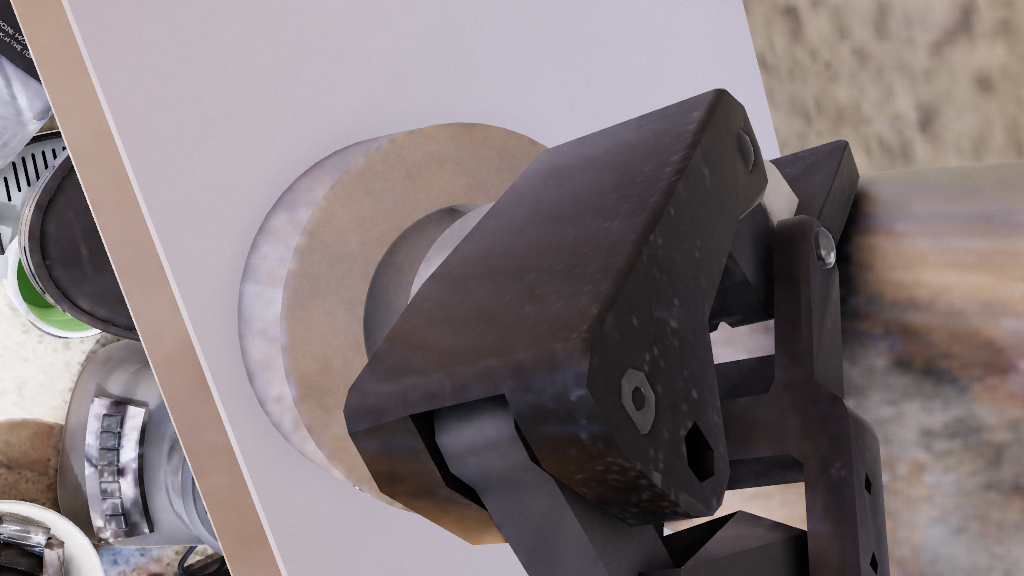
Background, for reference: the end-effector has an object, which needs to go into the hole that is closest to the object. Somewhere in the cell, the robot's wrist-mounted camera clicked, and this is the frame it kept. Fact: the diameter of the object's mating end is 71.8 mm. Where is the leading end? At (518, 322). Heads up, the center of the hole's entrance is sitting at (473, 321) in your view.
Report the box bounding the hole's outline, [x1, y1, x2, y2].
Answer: [363, 203, 571, 436]
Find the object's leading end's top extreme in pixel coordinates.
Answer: (536, 200)
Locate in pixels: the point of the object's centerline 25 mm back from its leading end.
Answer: (564, 330)
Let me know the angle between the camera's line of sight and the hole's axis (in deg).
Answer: 28°
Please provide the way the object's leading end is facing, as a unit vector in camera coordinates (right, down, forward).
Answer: [-0.48, -0.06, 0.87]
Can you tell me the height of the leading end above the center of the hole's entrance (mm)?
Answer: 34.5 mm
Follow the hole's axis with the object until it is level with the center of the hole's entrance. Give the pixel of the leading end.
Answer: (463, 314)
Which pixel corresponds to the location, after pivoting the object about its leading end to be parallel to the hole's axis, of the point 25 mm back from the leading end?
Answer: (565, 329)
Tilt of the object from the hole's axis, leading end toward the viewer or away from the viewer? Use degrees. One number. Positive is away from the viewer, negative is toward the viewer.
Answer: 0
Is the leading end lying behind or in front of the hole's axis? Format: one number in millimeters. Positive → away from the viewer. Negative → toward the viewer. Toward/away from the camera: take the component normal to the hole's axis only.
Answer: -3.8
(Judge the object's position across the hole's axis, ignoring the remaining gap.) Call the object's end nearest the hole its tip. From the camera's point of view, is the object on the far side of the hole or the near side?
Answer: The near side
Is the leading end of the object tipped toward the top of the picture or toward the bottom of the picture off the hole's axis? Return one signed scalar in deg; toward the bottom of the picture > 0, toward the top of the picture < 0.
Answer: -1
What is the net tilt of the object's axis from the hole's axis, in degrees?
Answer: 1°
